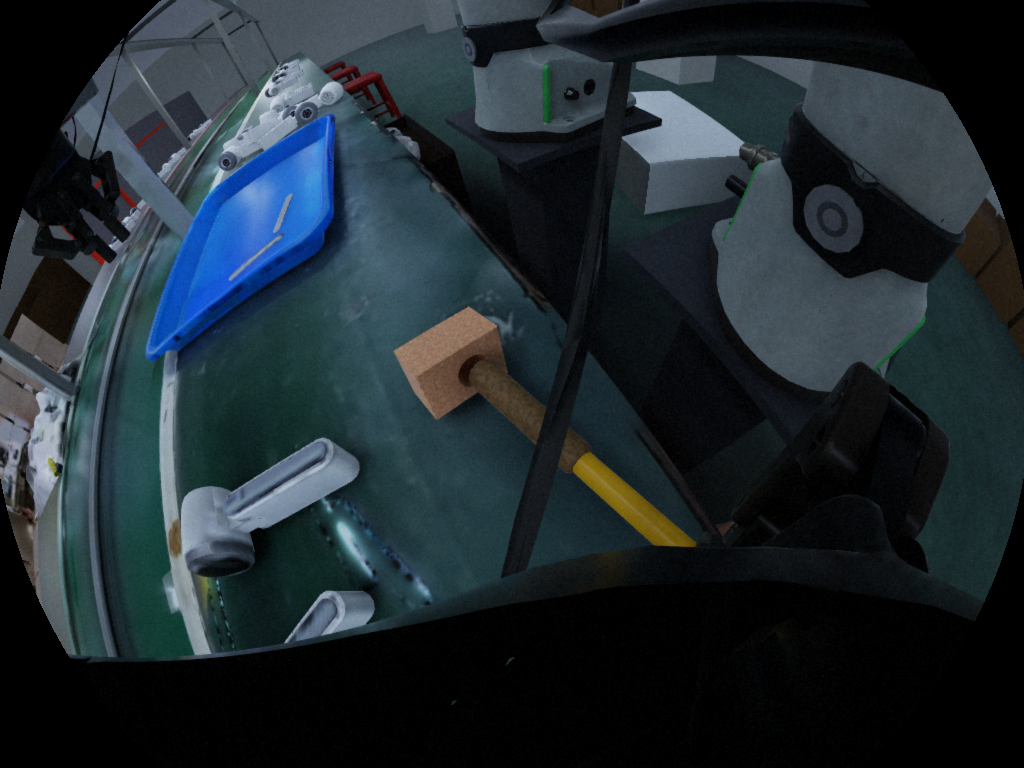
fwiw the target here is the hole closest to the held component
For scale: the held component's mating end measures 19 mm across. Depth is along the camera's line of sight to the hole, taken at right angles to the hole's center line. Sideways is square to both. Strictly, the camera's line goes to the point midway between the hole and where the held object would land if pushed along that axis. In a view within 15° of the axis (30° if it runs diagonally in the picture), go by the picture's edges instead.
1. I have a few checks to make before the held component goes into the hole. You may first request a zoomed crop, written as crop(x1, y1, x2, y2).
crop(440, 330, 570, 460)
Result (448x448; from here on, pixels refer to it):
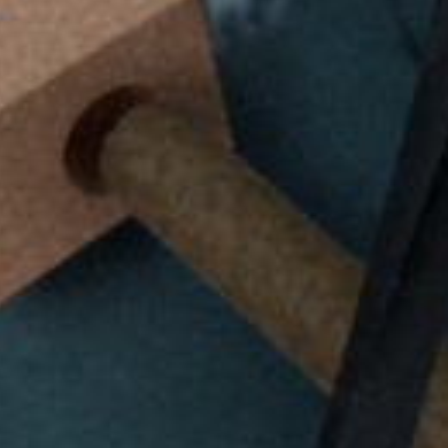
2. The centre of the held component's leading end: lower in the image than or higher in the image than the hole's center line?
higher
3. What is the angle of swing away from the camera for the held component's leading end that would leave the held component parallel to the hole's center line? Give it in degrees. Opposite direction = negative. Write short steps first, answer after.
Leading end at (136, 141)
50 mm back along its center line: (330, 312)
If it were straight, that would be at (328, 309)
The difference has a component of 3.5 px further from the camera
At about 3.54 px/mm, that's 3.5 / 3.54 = 1.0 mm
Its tail end leans asin(1.0 / 50) = 1° that way, so its leading end points nearer to the camera
Answer: 1
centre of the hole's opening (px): (117, 140)
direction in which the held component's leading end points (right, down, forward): [-0.62, -0.52, 0.59]
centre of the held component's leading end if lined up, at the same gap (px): (127, 149)
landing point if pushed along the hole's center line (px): (127, 133)
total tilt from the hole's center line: 1°
